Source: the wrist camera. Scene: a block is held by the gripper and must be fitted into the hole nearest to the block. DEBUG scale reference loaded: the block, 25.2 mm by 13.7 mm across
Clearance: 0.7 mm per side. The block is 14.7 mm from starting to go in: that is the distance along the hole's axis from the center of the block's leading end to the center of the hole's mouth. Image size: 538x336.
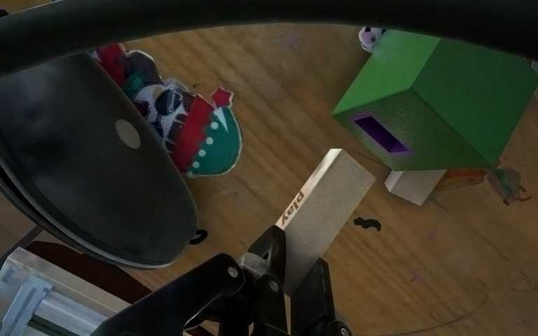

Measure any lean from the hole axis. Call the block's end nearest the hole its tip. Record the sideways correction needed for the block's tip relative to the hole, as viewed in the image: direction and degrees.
Left, 3°

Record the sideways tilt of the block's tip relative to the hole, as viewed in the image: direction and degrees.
Right, 3°

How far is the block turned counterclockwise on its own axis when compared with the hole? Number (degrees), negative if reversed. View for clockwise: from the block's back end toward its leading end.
0

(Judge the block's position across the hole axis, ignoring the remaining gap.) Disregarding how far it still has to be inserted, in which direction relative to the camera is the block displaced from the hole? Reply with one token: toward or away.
away

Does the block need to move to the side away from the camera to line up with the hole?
No

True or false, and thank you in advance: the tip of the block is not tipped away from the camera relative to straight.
True

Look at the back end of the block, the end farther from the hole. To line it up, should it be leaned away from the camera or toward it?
Toward it

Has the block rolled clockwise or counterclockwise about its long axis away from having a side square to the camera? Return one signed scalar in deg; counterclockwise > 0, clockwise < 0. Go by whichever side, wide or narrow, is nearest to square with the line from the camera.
-25

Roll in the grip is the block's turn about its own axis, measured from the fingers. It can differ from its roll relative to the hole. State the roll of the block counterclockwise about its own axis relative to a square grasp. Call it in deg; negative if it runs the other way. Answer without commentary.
0

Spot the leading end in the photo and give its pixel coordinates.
(353, 163)

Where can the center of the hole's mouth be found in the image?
(380, 135)

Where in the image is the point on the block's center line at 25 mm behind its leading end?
(325, 201)

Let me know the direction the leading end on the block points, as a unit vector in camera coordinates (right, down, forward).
[0.60, -0.79, 0.13]

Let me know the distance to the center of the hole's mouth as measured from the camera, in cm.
19.0 cm

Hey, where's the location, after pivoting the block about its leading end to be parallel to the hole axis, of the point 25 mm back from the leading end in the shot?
(328, 202)

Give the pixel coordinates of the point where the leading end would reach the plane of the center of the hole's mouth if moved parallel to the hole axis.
(367, 141)
